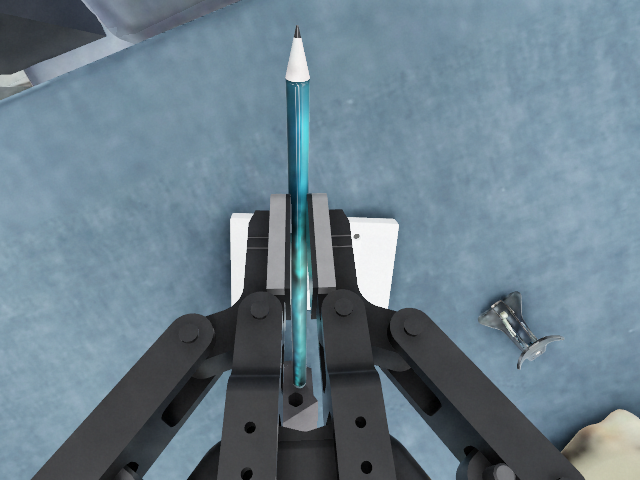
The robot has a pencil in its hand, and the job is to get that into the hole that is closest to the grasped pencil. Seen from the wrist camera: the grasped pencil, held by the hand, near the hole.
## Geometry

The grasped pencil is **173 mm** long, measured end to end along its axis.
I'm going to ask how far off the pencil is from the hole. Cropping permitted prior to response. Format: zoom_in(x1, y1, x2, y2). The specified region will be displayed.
zoom_in(250, 320, 350, 420)
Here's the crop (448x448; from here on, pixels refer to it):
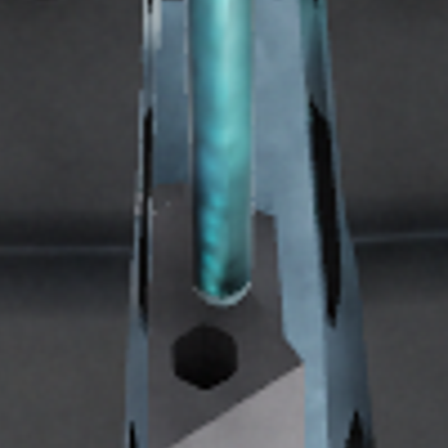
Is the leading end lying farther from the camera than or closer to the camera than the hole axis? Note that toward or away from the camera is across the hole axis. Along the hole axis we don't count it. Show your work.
Leading end at (221, 283), hole at (204, 356)
Gap along the axis ≈ 3.1 mm
Pushed straight in, it lands at (221, 298)
Its miss has a component of 57.4 px farther from the camera
Scale that way ≈ 7.76 px/mm
Offset = 57.4 / 7.76 = 7.4 mm
Answer: Farther
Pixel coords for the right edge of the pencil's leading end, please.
(249, 283)
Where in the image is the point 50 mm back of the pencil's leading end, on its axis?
(220, 12)
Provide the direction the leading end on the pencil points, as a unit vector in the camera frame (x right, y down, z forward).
[-0.03, 0.76, 0.65]
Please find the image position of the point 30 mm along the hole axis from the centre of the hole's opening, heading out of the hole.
(202, 202)
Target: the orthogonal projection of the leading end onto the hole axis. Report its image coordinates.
(204, 341)
